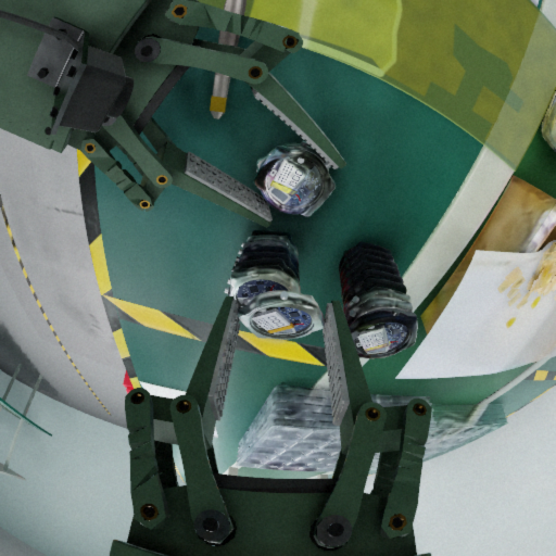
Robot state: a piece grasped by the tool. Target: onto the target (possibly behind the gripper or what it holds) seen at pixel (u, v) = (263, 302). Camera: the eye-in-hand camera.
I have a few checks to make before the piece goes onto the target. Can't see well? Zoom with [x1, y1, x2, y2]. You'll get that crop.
[170, 180, 380, 390]
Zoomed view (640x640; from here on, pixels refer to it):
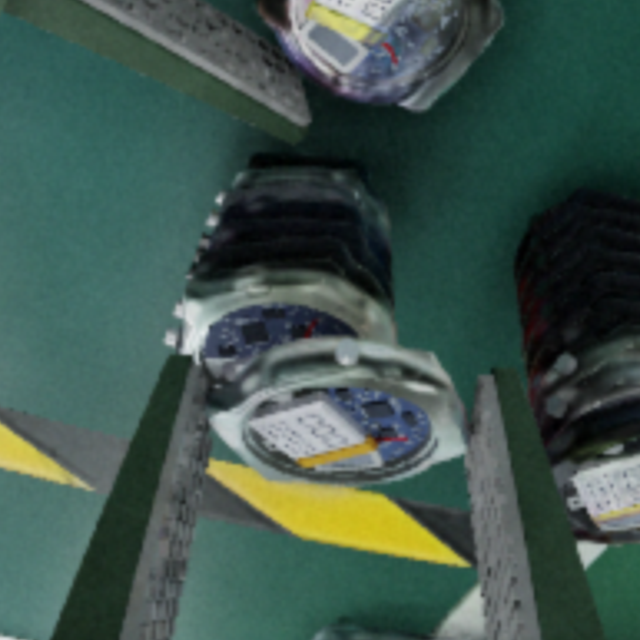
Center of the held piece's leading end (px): x=341, y=397
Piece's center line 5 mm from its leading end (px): x=340, y=419
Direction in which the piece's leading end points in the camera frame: [0.04, -0.78, 0.62]
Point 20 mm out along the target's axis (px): x=274, y=452
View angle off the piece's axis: 58 degrees
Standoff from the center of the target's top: 5.5 mm
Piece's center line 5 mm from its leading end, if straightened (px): x=340, y=417
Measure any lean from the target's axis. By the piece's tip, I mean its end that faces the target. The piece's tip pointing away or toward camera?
toward
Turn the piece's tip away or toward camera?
away
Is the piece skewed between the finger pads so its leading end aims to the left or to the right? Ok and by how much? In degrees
0 degrees
